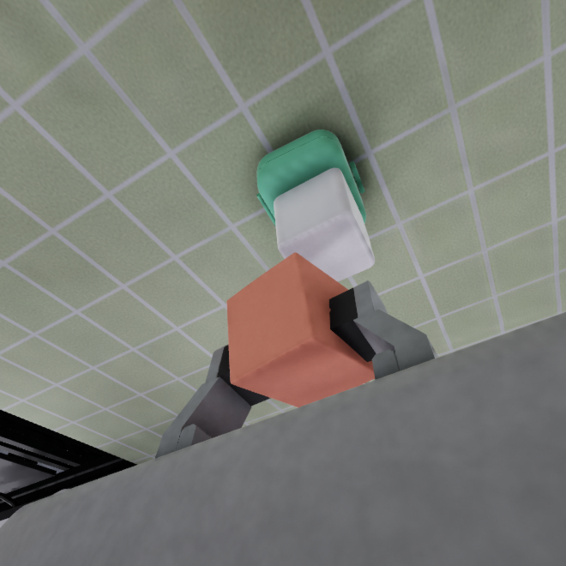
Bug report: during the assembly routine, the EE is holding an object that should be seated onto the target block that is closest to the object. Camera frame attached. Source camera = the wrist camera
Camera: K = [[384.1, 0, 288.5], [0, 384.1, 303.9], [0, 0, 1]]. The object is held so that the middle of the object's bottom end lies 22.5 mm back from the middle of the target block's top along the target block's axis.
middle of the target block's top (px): (327, 257)
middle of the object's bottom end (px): (292, 298)
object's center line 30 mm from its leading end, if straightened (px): (301, 365)
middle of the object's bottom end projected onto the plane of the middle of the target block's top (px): (288, 259)
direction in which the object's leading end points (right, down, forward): [-0.10, -0.78, 0.62]
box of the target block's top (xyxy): [272, 209, 378, 295]

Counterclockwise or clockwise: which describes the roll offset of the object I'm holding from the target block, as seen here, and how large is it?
Counterclockwise, 16°.

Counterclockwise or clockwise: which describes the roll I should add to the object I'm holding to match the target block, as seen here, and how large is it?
Clockwise, 16°.

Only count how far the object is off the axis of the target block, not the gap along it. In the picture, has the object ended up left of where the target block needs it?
Yes

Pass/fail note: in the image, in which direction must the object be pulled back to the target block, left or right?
Right
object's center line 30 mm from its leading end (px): (302, 370)
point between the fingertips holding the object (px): (298, 327)

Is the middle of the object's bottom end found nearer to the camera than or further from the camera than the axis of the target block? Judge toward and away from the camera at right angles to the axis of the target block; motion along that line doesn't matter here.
nearer
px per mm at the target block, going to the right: 2.4

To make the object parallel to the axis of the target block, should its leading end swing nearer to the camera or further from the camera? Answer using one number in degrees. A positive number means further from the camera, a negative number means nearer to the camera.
5

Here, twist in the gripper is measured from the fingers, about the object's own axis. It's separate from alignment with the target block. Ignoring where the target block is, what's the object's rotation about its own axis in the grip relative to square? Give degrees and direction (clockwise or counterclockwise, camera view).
12° counterclockwise

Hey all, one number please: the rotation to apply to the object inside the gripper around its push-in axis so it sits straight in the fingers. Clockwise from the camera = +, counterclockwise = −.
12°
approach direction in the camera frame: [-0.08, -0.72, 0.69]
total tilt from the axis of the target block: 5°
